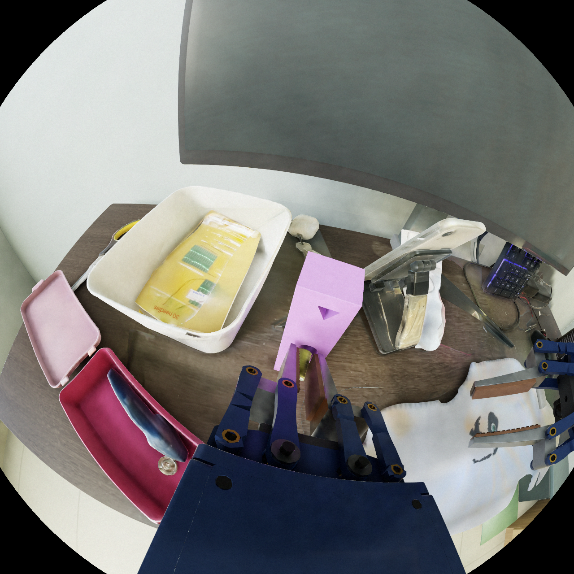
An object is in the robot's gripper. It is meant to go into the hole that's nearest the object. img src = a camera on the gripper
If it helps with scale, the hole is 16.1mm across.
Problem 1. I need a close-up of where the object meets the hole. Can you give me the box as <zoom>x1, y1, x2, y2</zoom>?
<zoom>240, 290, 340, 390</zoom>
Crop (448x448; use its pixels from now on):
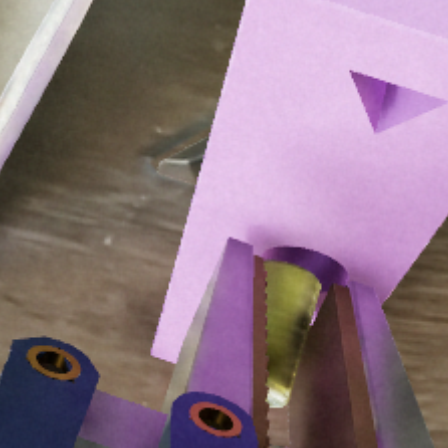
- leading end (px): x=286, y=273
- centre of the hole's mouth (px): x=304, y=269
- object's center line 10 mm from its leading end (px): x=271, y=326
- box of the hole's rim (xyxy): [259, 246, 349, 292]
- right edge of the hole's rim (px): x=349, y=281
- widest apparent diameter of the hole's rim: 92 px
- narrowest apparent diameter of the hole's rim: 41 px
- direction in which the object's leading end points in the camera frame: [0.28, -0.79, 0.55]
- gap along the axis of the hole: 1.7 mm
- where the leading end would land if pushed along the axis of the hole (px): x=288, y=264
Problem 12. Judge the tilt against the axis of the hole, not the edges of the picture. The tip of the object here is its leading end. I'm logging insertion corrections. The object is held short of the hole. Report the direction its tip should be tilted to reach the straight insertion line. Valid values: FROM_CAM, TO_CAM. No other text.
FROM_CAM
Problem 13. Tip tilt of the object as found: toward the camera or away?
As found, the tip is tilted 7° toward the camera.
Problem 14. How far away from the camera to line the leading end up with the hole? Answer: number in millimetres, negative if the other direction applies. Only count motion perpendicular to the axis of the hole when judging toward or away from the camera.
0.4
